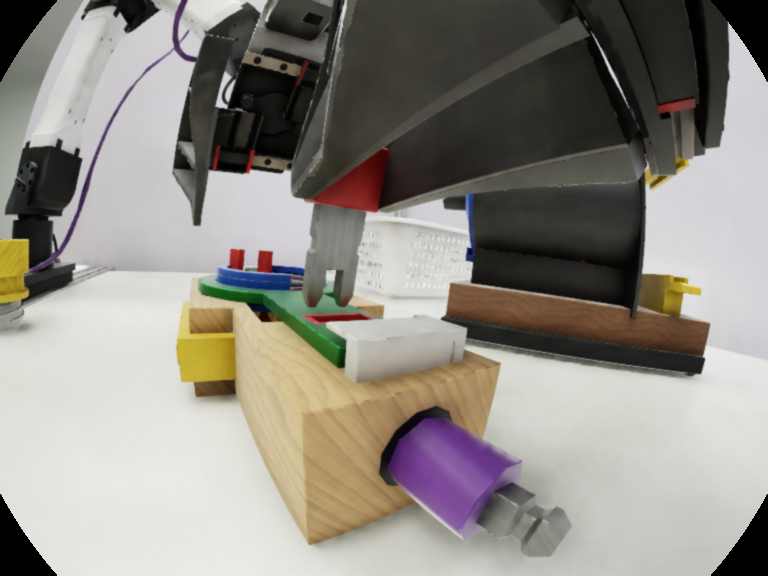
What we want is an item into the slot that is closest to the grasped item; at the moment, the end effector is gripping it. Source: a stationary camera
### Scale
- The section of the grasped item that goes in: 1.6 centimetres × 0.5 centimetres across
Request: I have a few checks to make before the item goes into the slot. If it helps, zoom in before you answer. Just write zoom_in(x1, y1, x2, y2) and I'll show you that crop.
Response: zoom_in(210, 180, 430, 400)
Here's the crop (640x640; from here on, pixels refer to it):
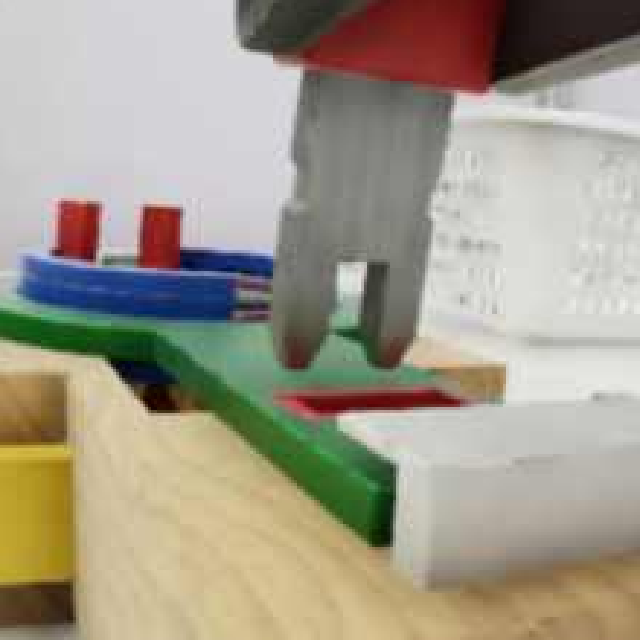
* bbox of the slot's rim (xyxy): [295, 391, 469, 412]

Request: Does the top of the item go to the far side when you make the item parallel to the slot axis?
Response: yes

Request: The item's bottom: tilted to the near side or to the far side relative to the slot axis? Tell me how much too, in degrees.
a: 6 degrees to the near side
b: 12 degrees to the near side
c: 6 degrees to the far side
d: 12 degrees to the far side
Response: c

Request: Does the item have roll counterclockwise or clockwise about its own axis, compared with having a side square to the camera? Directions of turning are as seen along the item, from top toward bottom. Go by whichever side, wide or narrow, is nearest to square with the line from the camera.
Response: counterclockwise
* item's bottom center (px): (338, 367)

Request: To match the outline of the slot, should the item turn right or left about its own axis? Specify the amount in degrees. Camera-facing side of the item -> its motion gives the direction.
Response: 0 degrees
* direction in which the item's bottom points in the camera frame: [-0.17, 0.96, 0.21]
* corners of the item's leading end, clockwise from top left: (272, 363), (388, 361), (402, 371), (283, 373)

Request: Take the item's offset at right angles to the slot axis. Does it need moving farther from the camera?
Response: No.

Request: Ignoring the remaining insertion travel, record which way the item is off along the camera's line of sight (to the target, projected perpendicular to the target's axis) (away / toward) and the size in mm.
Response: Away, 4.1 mm
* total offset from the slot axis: 6.6 mm
